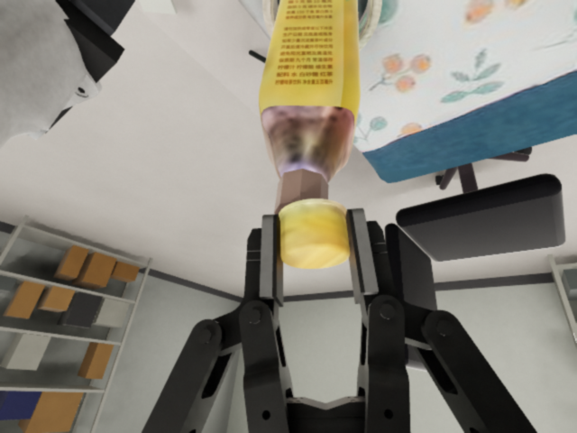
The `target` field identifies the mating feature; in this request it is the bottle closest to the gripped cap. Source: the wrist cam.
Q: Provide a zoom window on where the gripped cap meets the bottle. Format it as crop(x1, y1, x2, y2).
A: crop(250, 130, 410, 290)
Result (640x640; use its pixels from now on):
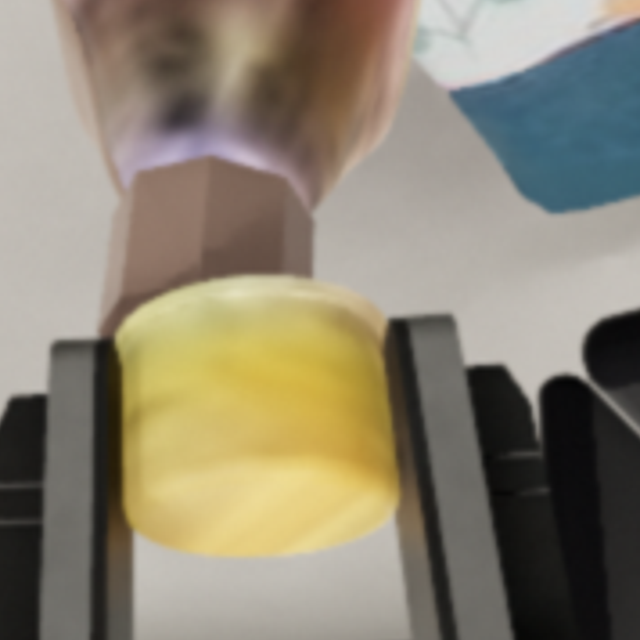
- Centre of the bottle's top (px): [201, 339]
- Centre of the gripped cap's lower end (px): [250, 342]
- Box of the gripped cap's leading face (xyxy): [114, 273, 388, 397]
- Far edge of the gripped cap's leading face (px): [242, 398]
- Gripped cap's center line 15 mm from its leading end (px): [258, 460]
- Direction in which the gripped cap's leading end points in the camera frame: [-0.03, -0.89, 0.45]
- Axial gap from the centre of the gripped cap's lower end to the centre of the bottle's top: 3.5 mm
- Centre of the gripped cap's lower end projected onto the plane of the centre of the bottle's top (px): [251, 316]
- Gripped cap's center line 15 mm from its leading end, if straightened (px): [241, 458]
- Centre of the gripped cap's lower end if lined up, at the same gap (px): [199, 363]
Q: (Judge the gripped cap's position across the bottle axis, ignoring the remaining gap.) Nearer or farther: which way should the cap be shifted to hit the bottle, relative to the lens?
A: Farther
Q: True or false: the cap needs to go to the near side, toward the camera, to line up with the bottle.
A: False
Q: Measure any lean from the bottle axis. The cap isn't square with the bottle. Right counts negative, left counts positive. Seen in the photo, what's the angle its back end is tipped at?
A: -7.3°
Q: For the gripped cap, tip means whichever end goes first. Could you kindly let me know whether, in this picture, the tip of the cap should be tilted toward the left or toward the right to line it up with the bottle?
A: The tip should be tilted toward the right.
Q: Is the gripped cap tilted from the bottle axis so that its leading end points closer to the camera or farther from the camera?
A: Closer
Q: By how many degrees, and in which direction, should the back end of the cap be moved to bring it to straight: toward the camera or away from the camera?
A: 1.5°, toward the camera
